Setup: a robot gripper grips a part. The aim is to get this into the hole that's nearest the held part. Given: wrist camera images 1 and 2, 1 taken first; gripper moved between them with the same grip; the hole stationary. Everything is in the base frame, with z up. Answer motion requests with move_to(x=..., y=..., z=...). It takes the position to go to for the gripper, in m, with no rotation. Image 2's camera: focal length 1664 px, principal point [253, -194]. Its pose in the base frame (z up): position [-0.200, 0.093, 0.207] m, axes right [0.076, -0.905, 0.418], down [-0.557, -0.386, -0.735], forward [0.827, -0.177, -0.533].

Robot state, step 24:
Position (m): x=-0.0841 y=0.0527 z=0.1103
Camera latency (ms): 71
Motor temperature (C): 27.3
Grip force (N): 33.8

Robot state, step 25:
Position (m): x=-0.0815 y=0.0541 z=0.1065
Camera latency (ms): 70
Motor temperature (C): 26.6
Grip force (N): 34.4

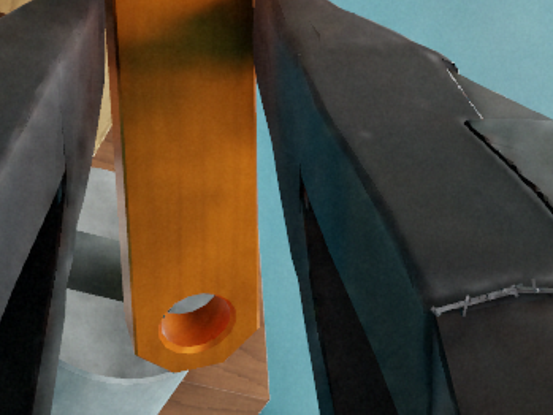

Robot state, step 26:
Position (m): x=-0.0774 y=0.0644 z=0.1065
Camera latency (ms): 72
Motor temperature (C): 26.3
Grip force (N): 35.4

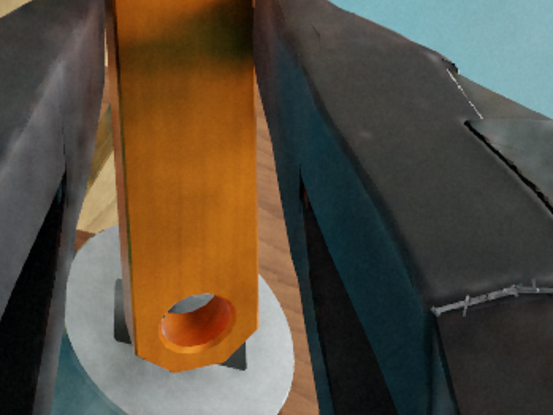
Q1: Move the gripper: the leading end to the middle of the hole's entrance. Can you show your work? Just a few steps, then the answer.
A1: Now at x=-0.0774 y=0.0644 z=0.1065
Move by x=0.0058 y=0.0006 z=-0.0036
x: -0.0774 + 0.0058 = -0.0716
y: 0.0644 + 0.0006 = 0.0650
z: 0.1065 - 0.0036 = 0.1029
Answer: move_to(x=-0.0716, y=0.0650, z=0.1029)
